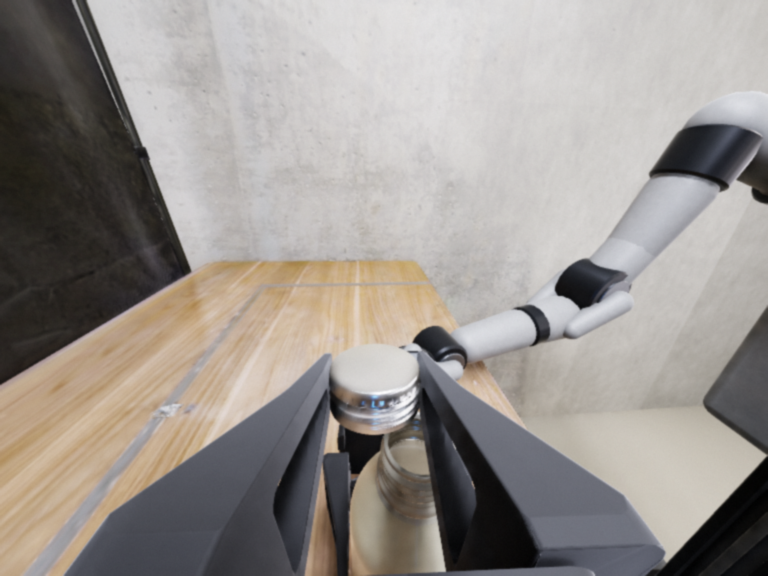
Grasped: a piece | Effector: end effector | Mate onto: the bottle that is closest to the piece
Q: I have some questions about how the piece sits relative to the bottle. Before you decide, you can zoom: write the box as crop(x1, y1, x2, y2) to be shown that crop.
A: crop(280, 330, 520, 570)
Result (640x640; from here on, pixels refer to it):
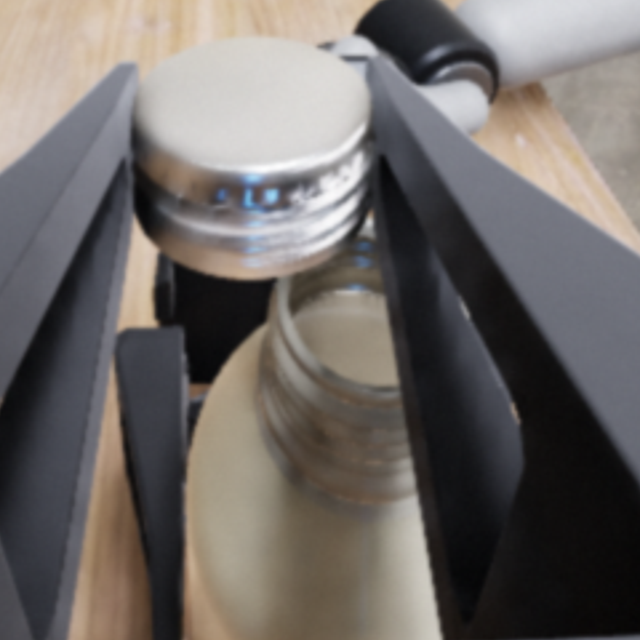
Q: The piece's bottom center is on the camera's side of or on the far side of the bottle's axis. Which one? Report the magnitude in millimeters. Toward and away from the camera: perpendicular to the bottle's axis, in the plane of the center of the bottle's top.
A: Far side, 0.7 mm
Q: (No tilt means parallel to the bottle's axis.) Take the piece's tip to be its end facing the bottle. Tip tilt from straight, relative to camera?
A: 8° toward the camera.
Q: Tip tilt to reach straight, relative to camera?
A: 8° away from the camera.
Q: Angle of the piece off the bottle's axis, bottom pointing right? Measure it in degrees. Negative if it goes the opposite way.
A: 2
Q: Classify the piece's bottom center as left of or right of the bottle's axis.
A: Left
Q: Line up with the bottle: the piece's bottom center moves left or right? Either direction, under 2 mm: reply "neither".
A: Right
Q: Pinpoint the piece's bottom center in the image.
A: (253, 182)
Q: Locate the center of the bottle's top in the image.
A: (371, 295)
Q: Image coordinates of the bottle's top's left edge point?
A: (274, 284)
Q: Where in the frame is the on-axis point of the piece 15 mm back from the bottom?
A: (253, 101)
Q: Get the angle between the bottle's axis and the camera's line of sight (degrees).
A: 37°
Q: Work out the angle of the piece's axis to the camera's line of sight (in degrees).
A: 51°
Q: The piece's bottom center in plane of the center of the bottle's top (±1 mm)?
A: No
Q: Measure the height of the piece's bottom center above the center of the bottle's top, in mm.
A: 22.4 mm
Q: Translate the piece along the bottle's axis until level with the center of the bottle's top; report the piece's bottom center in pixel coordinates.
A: (251, 277)
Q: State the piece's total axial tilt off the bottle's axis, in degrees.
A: 8°
